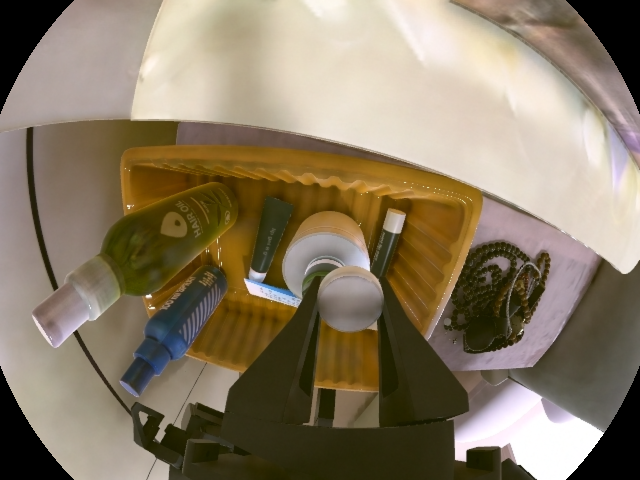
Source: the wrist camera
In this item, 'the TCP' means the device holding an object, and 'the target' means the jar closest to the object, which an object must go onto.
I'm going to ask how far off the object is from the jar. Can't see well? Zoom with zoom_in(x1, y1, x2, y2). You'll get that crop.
zoom_in(270, 180, 430, 340)
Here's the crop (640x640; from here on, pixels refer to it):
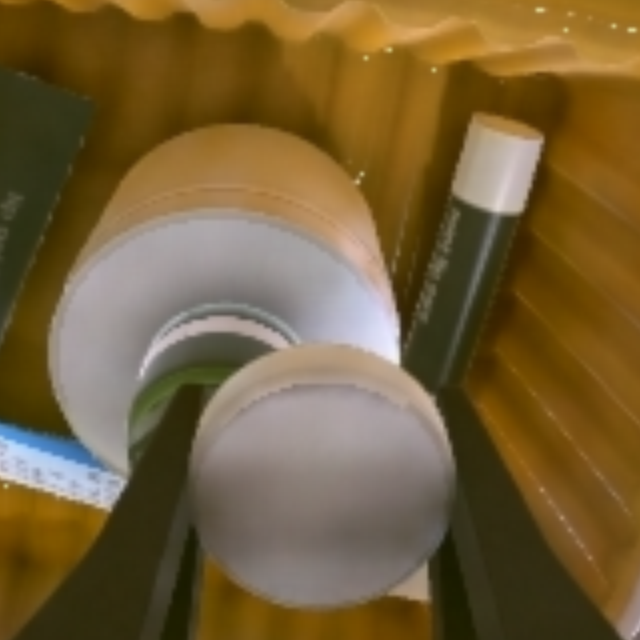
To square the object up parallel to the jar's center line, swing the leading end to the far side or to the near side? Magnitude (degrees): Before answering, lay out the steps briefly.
If it were straight, the object would be seen about 35° from end-on
It's seen about 24° from end-on
Its rear end leans 35 - 24 = 11° to the near side, so its leading end points to the far side
=> near side, 11°
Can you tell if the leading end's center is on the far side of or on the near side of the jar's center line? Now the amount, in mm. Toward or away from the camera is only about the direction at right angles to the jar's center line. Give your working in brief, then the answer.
Leading end at (320, 465), jar at (215, 482)
Gap along the axis ≈ 14.2 mm
Pushed straight on, it lands at (318, 405)
Its miss has a component of 82.9 px to the near side
Scale that way ≈ 5.88 px/mm
Offset = 82.9 / 5.88 = 14.1 mm
=> near side, 14.1 mm
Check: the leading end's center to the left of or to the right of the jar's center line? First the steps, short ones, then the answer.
Leading end at (320, 465), jar at (215, 482)
Gap along the axis ≈ 14.2 mm
Pushed straight on, it lands at (318, 405)
Its miss has a component of 98.8 px right
Scale that way ≈ 7.14 px/mm
Offset = 98.8 / 7.14 = 13.8 mm
=> right
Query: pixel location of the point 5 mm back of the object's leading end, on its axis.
(321, 482)
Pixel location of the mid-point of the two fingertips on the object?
(320, 410)
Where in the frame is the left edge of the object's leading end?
(191, 456)
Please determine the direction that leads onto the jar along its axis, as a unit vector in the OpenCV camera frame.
[0.09, -0.37, 0.92]
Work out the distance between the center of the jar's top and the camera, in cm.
13.8 cm
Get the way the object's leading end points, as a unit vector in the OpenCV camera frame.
[0.10, -0.19, 0.98]
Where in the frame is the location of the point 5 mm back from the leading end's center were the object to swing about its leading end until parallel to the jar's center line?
(321, 489)
